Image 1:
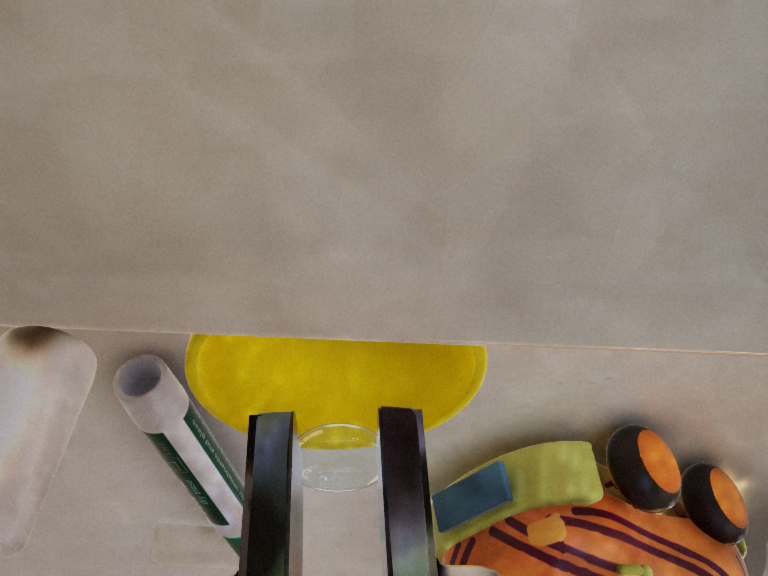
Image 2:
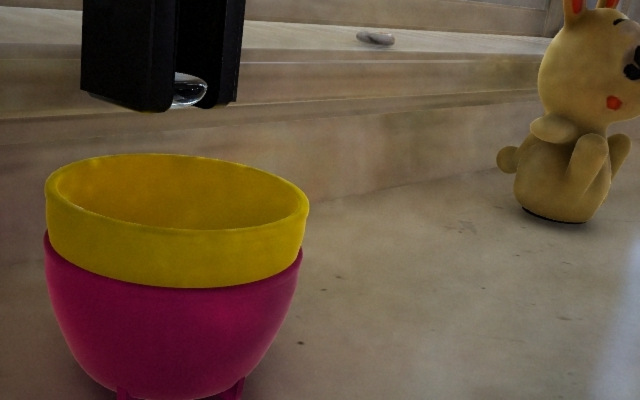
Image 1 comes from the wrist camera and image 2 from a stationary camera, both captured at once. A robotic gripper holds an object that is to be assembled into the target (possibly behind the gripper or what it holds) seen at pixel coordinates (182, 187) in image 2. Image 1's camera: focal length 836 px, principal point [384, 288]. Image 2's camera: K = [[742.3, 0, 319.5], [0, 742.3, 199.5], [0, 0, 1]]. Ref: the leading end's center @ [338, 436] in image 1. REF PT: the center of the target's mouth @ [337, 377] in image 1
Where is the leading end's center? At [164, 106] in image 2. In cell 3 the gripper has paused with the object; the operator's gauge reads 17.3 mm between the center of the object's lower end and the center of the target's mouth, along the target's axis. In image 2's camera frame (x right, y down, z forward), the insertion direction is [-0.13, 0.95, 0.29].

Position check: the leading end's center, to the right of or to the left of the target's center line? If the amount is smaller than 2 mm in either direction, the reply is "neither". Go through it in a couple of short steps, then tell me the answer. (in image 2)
Leading end at [164, 106], target at [182, 187]
Gap along the axis ≈ 17.3 mm
Pushed straight in, it lands at [159, 178]
Its miss has a component of 22.7 px to the left
Scale that way ≈ 4.4 px/mm
Offset = 22.7 / 4.4 = 5.2 mm
Final answer: Left
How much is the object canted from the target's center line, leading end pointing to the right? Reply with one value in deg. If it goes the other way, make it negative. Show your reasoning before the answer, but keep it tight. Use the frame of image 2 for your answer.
Leading end at [164, 106]
10 mm back along its center line: [167, 62]
If it were straight, that would be at [167, 62]
The difference has a component of 0.7 px to the left
At about 4.58 px/mm, that's 0.7 / 4.58 = 0.2 mm
Its rear end leans asin(0.2 / 10) = 1° that way, so its leading end points to the right
Final answer: 1
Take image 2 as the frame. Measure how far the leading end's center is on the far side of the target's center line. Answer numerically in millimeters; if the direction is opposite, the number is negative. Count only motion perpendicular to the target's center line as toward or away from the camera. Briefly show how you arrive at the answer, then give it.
Image 2: leading end at [164, 106], target at [182, 187]
Image 1: leading end at [338, 436], target at [337, 377]
Let g be the gap along the axis, d the offset away from image 2's camera, and s the offset to the right in image 2
s ≈ -5.2 mm
In image 2 it looks 18.1 mm out along the axis: 0.96 g + 0.3 d = 18.1
In image 1 it looks 0.0 mm across the axis (right is positive): 0.69 d + 0.73 s = 0.0
Solving: g = 17.1 mm, d = 5.5 mm
Final answer: 5.5
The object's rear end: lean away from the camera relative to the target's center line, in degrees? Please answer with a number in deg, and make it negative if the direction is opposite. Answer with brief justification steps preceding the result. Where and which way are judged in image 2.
If it were straight, the object would be seen about 79° from end-on
It's seen about 80° from end-on
Its rear end leans 80 - 79 = 1° further from the camera, so its leading end points nearer to the camera
Final answer: 1
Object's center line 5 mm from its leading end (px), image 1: [339, 461]
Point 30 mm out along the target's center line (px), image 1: [339, 522]
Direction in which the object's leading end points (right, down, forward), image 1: [-0.05, -0.76, 0.65]
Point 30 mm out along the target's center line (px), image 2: [192, 55]
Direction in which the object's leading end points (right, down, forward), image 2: [-0.11, 0.95, 0.28]
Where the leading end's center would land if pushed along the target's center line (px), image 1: [337, 355]
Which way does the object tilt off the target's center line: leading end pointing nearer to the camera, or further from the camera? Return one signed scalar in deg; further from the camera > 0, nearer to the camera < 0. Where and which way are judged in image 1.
1
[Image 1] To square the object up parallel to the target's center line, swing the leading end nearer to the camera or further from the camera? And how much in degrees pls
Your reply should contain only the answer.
Nearer, 1°
